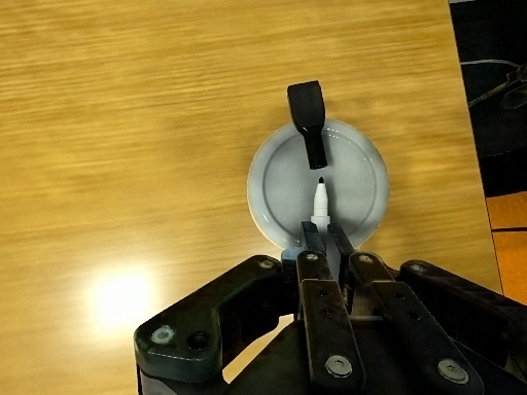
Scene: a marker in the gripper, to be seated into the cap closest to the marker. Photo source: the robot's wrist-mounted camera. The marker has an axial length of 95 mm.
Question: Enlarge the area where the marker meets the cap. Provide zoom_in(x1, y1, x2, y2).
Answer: zoom_in(260, 130, 370, 240)
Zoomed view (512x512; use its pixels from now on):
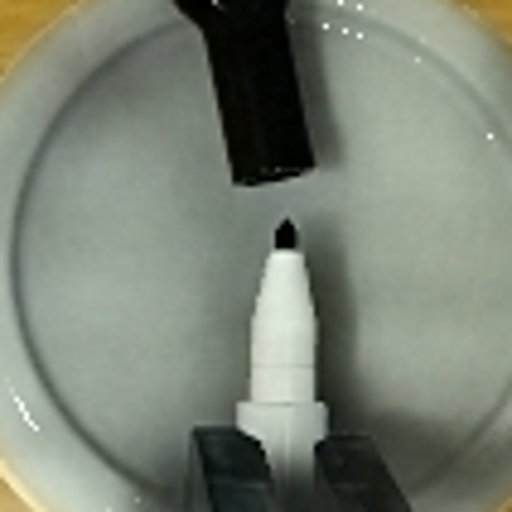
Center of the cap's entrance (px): (274, 177)
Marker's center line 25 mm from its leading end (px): (281, 437)
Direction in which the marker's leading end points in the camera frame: [0.03, -1.00, 0.04]
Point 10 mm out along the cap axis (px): (291, 261)
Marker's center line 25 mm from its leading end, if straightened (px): (330, 433)
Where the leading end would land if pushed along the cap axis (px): (277, 171)
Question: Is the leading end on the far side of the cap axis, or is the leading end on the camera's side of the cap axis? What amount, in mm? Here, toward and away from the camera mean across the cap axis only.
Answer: Unclear from this view: somewhere between 20.0 mm to the camera's side and 2.0 mm to the camera's side. A closer look or another angle would help.
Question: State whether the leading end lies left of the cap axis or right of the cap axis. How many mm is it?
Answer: Right, 0.5 mm
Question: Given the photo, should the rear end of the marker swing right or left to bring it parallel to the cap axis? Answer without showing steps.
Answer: Right
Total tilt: 12°
